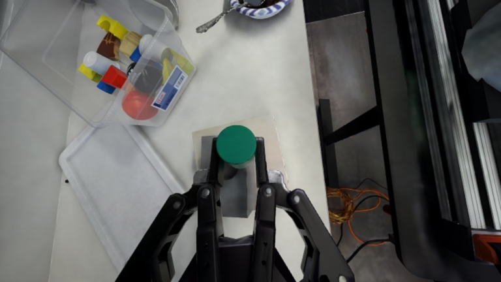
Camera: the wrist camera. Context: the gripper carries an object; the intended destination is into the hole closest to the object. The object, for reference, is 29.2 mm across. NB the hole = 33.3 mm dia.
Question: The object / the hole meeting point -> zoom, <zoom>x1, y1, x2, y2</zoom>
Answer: <zoom>170, 110, 280, 220</zoom>
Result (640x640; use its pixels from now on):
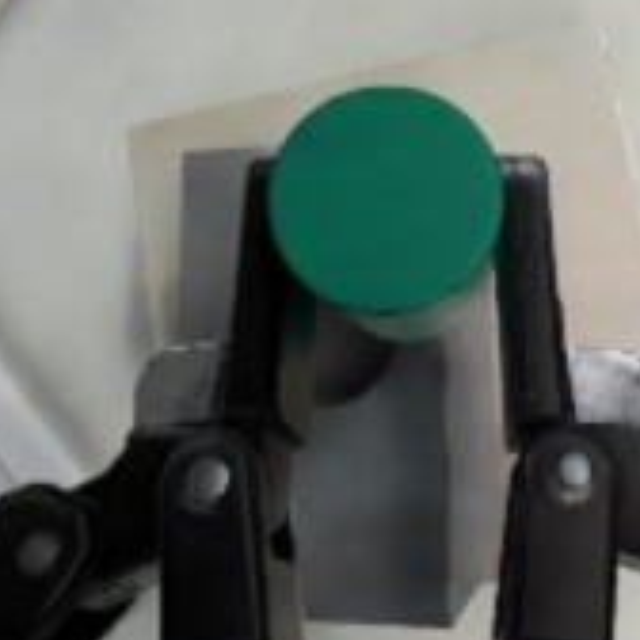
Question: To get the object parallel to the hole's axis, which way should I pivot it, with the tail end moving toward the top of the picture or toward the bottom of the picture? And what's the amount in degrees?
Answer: Down, 6°
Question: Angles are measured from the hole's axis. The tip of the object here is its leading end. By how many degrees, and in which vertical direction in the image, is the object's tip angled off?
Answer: 6° down
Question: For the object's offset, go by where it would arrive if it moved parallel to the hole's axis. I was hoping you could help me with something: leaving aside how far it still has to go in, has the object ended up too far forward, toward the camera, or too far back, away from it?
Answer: forward
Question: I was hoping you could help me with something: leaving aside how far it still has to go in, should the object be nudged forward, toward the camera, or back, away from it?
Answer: back
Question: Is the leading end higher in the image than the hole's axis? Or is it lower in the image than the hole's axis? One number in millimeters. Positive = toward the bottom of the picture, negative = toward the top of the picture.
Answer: -12.0
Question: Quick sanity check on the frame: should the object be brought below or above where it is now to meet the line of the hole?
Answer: Below
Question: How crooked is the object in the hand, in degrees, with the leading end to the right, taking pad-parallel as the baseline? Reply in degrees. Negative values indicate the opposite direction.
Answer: 0
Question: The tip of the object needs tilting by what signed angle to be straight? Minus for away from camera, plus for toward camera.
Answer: +13°
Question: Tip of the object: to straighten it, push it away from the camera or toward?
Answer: Toward
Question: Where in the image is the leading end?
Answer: x=407, y=262
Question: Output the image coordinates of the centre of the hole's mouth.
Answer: x=318, y=321
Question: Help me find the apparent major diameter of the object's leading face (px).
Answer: 156 px
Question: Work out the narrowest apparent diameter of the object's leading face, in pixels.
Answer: 152 px
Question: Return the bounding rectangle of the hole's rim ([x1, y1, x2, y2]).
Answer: [239, 238, 399, 408]
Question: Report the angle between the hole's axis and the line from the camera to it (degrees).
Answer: 21°
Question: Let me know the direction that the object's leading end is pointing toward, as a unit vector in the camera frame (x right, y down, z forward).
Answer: [-0.02, 0.23, 0.97]
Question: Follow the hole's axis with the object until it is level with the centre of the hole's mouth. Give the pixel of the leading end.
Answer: x=414, y=264
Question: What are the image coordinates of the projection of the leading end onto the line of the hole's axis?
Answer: x=307, y=321
